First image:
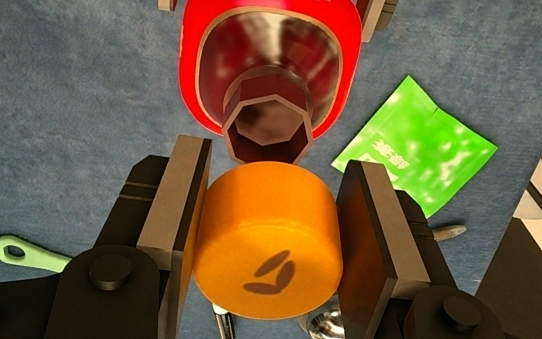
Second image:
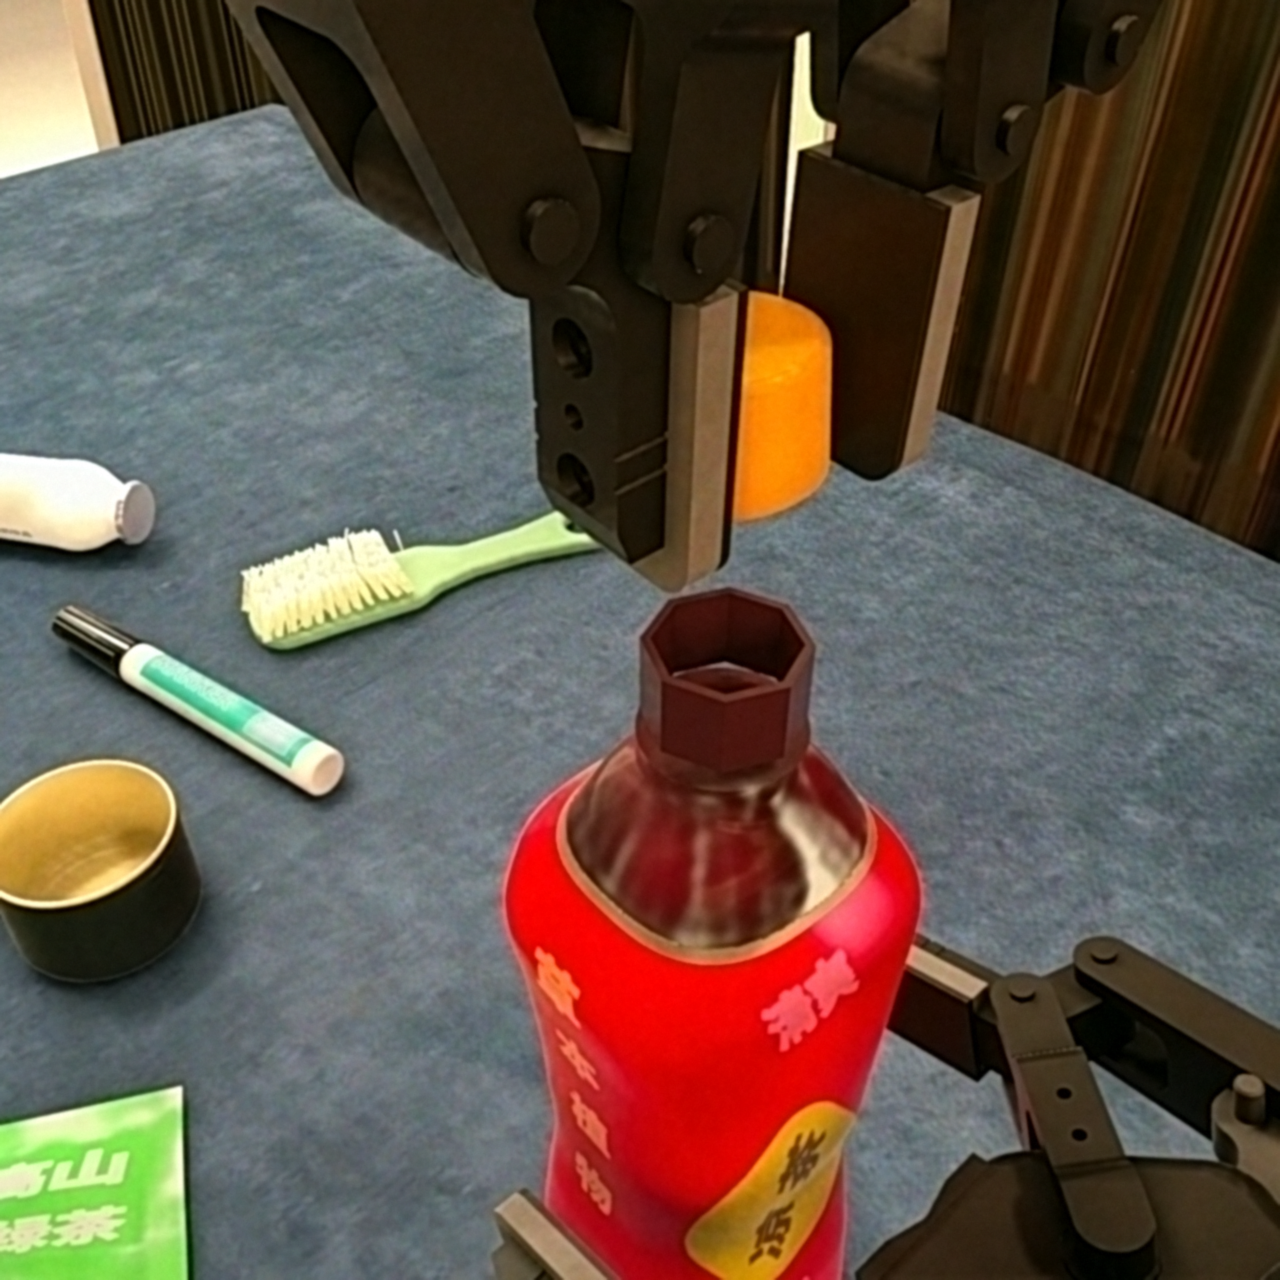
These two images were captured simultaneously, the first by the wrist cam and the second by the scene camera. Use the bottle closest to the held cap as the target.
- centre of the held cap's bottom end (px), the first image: [268, 214]
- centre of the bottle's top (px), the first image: [268, 136]
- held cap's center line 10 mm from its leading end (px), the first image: [268, 247]
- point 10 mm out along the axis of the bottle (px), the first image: [268, 156]
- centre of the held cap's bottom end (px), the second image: [711, 462]
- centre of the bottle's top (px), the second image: [727, 641]
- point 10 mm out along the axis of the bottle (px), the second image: [730, 586]
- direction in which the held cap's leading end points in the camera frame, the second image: [0.06, 0.80, 0.60]
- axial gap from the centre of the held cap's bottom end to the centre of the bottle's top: 28.5 mm
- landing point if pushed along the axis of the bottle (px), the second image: [704, 630]
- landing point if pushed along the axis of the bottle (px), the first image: [268, 149]

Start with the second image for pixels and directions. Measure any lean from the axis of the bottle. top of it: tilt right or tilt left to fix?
right

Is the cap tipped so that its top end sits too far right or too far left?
left

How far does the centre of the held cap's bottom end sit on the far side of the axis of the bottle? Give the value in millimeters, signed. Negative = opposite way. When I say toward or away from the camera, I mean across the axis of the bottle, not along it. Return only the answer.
2.2

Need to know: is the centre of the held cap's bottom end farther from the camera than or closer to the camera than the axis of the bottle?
farther

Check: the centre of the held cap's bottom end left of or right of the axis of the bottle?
left

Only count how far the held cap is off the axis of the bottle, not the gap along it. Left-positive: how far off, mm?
3.4 mm

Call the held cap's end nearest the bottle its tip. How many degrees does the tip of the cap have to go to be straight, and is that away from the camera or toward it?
3.4°, away from the camera

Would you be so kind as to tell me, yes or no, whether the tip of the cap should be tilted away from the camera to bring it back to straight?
Yes

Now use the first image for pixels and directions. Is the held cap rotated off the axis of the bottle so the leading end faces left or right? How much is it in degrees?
0.8° right
